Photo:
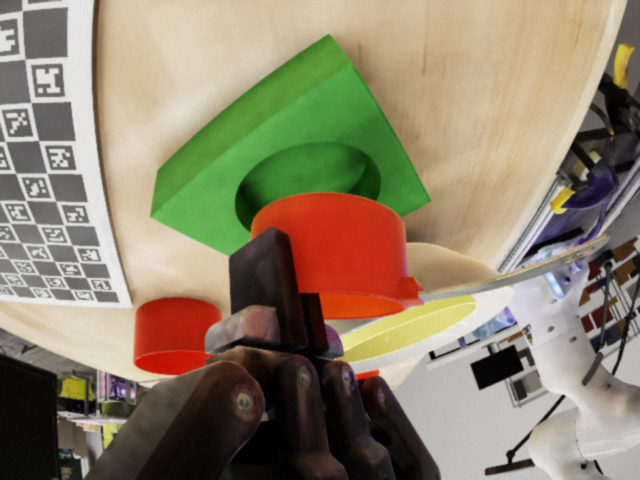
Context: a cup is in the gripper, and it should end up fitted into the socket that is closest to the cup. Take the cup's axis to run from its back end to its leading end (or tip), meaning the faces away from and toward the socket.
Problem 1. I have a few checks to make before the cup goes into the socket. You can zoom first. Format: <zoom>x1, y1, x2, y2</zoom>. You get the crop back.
<zoom>150, 80, 440, 370</zoom>
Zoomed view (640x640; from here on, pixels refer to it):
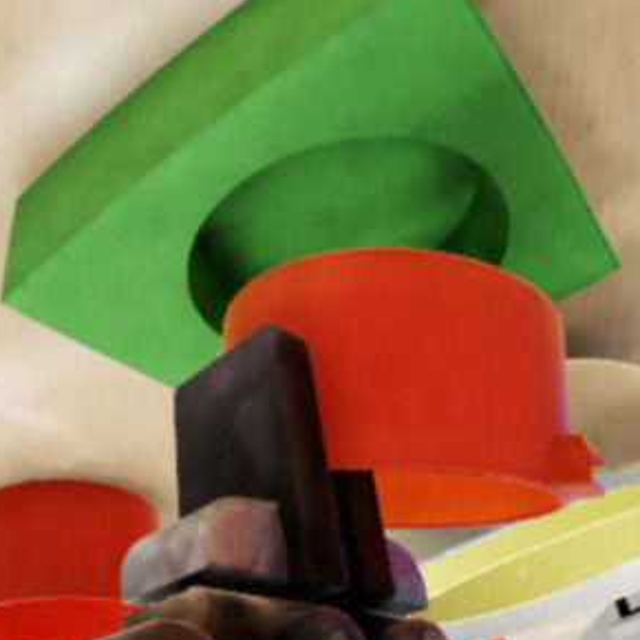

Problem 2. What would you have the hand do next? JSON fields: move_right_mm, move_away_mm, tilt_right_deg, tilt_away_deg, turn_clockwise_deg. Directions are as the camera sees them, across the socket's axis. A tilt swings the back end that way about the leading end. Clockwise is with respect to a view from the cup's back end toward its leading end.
{"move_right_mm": -4.4, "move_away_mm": 0.8, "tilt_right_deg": 16, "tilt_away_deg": -10, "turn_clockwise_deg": 0}
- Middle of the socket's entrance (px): x=353, y=266
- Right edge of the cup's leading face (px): x=557, y=321
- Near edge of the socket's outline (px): x=315, y=144
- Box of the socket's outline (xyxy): [186, 135, 509, 361]
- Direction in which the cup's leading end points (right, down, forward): [0.03, -0.93, 0.37]
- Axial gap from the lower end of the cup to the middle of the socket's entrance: 16.8 mm
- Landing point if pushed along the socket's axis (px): x=373, y=258
